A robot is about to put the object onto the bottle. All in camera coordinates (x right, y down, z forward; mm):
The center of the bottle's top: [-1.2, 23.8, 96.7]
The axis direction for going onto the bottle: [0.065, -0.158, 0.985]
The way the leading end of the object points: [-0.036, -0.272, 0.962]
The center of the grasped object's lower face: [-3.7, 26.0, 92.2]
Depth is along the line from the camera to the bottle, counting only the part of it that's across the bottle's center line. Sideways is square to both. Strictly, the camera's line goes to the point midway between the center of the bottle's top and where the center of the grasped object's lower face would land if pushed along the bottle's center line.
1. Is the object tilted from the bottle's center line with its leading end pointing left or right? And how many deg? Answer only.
7 degrees left
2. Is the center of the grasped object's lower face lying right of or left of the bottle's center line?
Left
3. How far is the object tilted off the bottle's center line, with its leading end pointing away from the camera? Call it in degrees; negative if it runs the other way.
-5
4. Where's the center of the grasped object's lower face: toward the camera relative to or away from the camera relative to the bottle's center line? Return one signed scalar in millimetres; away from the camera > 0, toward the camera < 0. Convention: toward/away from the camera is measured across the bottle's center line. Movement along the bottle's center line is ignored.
1.9
